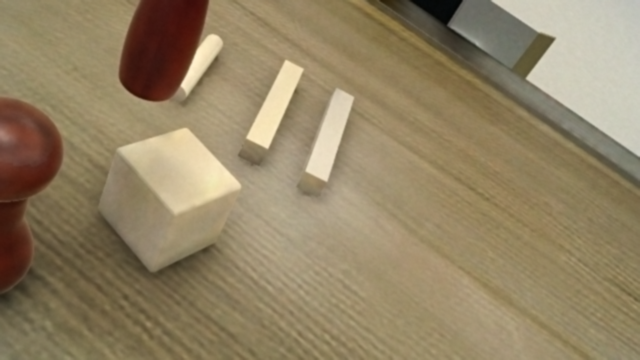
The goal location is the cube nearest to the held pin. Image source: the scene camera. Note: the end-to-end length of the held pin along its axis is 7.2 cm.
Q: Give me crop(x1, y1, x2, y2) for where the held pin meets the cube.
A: crop(0, 0, 340, 340)
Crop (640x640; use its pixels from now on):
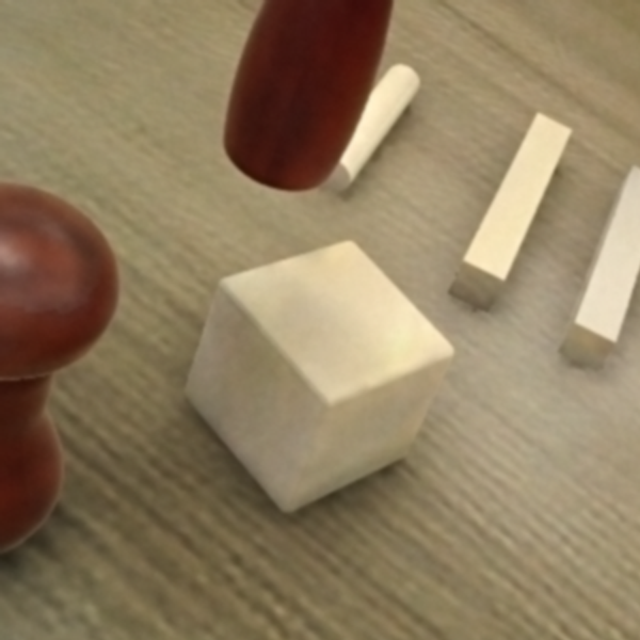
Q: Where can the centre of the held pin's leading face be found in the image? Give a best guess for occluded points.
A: [277, 155]
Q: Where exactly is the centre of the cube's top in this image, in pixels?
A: [342, 313]
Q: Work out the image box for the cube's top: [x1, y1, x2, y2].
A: [217, 235, 459, 403]
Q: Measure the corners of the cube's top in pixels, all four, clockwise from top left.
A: [217, 275], [352, 235], [459, 349], [330, 403]
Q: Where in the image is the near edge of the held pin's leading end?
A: [263, 188]
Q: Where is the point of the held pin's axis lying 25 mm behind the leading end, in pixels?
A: [325, 23]
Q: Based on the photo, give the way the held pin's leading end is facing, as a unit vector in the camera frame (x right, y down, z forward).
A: [-0.43, 0.65, 0.63]
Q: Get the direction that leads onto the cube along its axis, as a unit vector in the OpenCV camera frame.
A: [-0.41, 0.68, 0.61]
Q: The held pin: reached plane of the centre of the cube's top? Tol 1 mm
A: no
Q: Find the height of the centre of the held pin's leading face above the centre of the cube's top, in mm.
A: 24.1 mm
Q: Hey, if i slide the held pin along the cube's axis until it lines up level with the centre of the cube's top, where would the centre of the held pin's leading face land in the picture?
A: [240, 268]
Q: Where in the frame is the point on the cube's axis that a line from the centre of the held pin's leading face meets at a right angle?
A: [387, 205]
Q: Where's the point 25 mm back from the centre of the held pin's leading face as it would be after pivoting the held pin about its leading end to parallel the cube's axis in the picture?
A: [323, 18]
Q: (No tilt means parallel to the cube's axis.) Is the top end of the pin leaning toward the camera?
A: Yes
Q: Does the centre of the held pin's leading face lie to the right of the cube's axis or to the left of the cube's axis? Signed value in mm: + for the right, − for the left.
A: -17.8
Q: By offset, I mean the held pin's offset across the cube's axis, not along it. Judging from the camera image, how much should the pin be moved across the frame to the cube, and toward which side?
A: 17.8 mm toward the right
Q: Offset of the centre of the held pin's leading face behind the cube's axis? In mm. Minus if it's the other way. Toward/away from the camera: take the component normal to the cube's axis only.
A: 1.9
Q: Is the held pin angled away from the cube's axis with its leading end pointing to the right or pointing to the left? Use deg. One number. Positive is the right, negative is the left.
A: -1
